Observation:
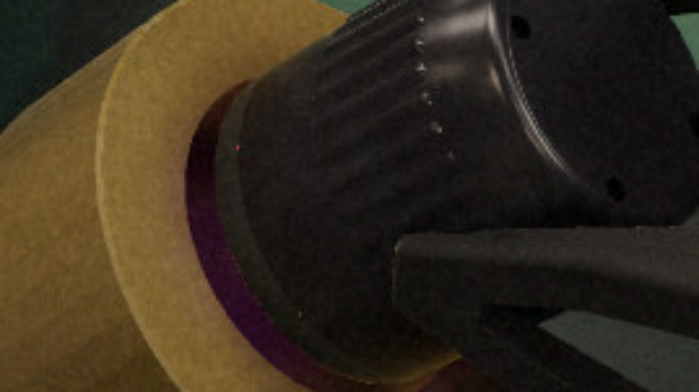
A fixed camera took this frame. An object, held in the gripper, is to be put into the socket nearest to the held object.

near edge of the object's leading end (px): (240, 286)
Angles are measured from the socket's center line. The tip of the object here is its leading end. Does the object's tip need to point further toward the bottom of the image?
Yes
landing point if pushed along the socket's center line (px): (330, 230)
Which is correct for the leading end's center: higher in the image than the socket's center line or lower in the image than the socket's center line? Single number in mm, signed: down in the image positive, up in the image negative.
-0.6
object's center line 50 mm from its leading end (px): (548, 112)
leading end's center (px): (338, 225)
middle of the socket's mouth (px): (327, 236)
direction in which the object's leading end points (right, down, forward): [-0.71, 0.44, 0.56]
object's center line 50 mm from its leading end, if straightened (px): (535, 103)
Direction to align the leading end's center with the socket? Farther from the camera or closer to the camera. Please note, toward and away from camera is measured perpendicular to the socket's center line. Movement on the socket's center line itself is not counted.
closer
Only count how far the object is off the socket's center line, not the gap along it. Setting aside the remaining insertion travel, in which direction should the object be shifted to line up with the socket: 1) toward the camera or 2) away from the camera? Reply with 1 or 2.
1
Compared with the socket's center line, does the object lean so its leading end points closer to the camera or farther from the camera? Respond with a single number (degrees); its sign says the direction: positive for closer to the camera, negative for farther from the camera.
2
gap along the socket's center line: 2.2 mm
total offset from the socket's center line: 1.4 mm
